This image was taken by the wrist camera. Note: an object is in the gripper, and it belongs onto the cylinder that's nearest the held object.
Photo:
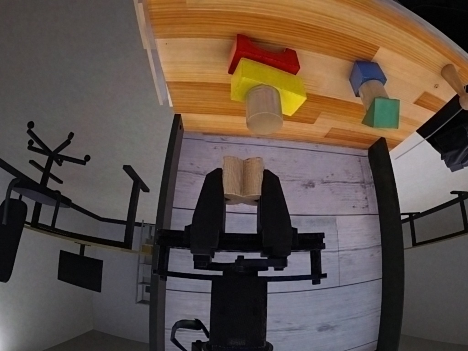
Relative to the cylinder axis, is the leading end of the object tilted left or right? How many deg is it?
0°

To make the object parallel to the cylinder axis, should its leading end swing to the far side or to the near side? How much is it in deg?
0°

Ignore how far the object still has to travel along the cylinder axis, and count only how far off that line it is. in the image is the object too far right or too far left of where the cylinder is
too far left

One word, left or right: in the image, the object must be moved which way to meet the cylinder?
right
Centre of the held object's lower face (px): x=242, y=164
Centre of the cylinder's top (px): x=264, y=124
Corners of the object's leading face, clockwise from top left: x=223, y=155, x=263, y=156, x=259, y=173, x=225, y=171
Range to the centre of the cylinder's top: 16.7 cm
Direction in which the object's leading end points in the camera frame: [0.04, -0.92, 0.38]
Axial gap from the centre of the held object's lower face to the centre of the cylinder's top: 35.7 mm
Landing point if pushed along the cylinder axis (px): x=243, y=122
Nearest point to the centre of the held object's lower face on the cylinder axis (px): x=266, y=166
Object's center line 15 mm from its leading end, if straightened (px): x=242, y=185
